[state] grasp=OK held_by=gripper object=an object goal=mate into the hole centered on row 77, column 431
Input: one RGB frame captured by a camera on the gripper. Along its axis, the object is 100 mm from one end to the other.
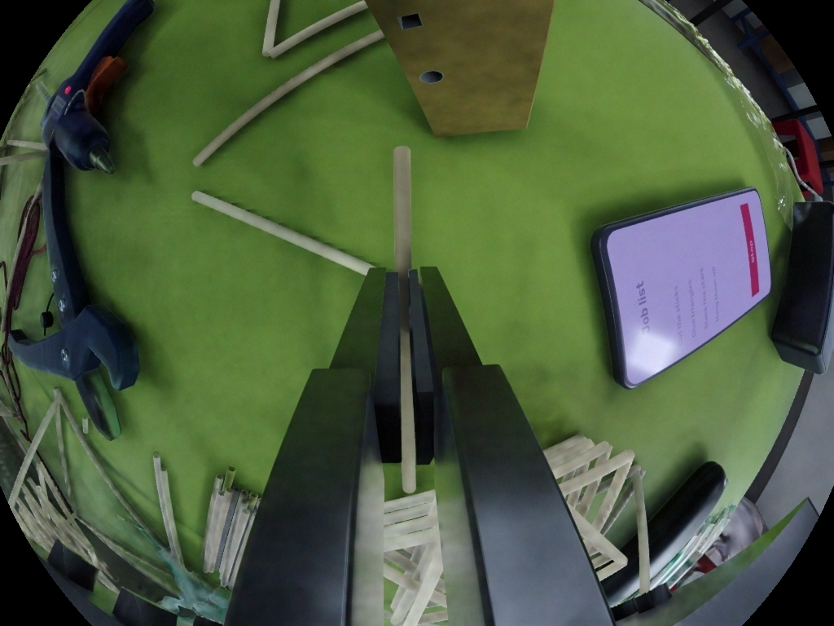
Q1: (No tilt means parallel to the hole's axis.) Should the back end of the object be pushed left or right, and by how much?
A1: Right, 5°
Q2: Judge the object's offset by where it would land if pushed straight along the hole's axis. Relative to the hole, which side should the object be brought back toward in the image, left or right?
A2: Right
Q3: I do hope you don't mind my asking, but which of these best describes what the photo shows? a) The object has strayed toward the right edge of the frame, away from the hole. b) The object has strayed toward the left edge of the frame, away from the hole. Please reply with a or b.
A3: b
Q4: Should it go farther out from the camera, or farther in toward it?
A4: Farther in toward the camera, 4.0 mm.
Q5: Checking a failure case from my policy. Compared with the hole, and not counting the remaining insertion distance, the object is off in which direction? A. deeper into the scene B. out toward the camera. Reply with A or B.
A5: A
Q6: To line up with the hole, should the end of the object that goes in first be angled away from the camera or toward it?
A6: away
